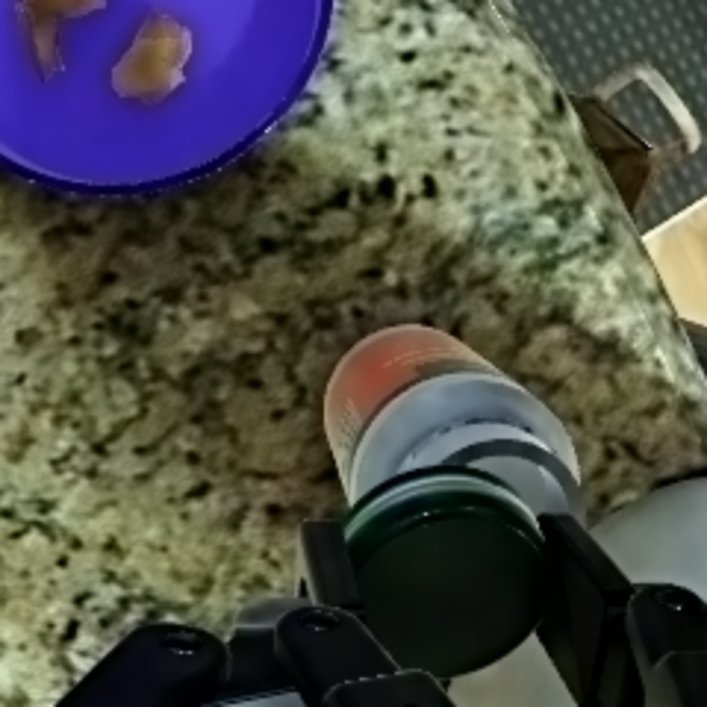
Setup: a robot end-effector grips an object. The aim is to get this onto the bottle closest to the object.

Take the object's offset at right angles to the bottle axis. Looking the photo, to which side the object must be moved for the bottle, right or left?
Right

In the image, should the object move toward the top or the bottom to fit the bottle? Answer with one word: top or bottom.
top

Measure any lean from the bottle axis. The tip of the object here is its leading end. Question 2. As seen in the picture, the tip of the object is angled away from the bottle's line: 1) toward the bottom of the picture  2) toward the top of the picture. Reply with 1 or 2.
2
